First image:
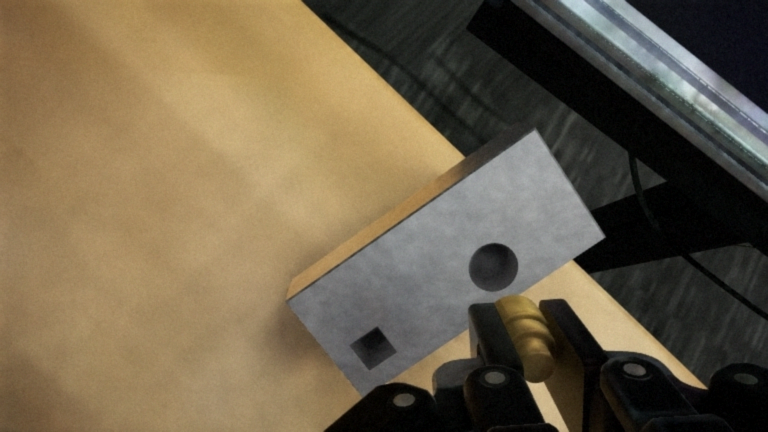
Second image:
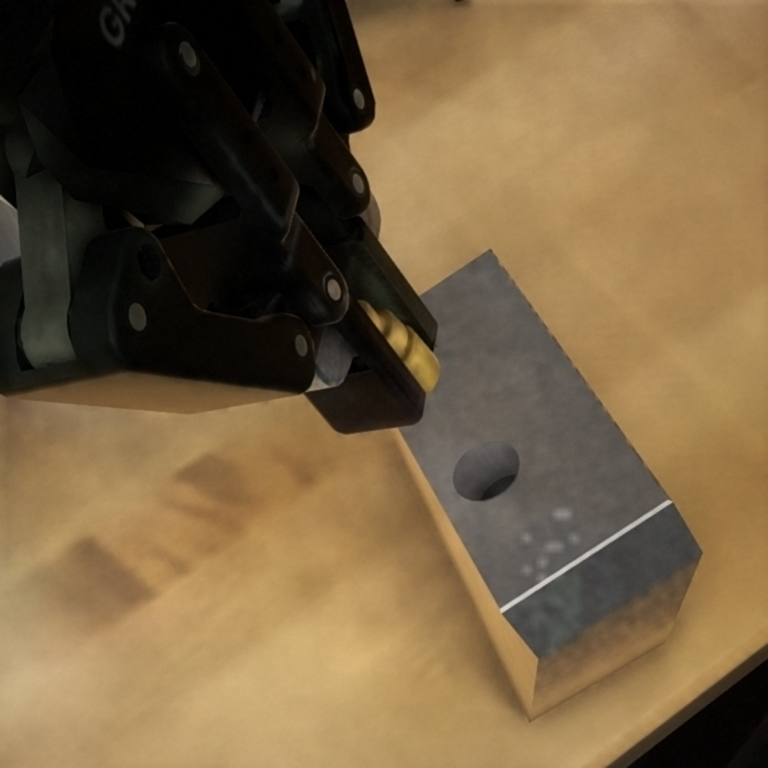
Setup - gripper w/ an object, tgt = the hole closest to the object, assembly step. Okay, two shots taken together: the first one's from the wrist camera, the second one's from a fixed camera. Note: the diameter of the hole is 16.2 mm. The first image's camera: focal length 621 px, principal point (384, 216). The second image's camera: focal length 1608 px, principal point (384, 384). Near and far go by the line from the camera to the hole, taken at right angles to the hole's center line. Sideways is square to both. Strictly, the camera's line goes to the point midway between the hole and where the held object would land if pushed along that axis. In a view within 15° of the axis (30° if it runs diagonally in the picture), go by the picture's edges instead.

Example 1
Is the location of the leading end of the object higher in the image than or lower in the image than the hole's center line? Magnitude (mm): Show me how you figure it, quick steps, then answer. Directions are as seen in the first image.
Leading end at (512, 320), hole at (493, 267)
Gap along the axis ≈ 33.6 mm
Pushed straight in, it lands at (487, 279)
Its miss has a component of 12.2 px down in the image
Scale that way ≈ 2.97 px/mm
Offset = 12.2 / 2.97 = 4.1 mm
Answer: Lower, 4.1 mm
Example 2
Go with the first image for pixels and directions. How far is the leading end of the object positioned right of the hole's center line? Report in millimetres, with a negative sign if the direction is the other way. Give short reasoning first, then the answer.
Leading end at (512, 320), hole at (493, 267)
Gap along the axis ≈ 33.6 mm
Pushed straight in, it lands at (487, 279)
Its miss has a component of 5.7 px left
Scale that way ≈ 3.09 px/mm
Offset = 5.7 / 3.09 = 1.8 mm
Answer: -1.8
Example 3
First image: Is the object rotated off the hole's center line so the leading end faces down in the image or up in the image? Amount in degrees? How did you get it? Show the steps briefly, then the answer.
Leading end at (512, 320)
20 mm back along its center line: (532, 358)
If it were straight, that would be at (532, 353)
The difference has a component of 4.9 px down in the image
At about 3.88 px/mm, that's 4.9 / 3.88 = 1.3 mm
Its tail end leans asin(1.3 / 20) = 4° that way, so its leading end points up in the image
Answer: Up, 4°
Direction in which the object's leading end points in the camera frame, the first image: [-0.04, -0.29, 0.96]
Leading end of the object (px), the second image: (408, 380)
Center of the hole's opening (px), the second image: (485, 470)
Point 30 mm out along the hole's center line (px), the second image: (431, 395)
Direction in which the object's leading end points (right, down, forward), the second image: [0.49, 0.55, 0.67]
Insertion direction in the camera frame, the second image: [0.43, 0.57, 0.70]
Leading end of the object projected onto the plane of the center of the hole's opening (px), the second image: (470, 464)
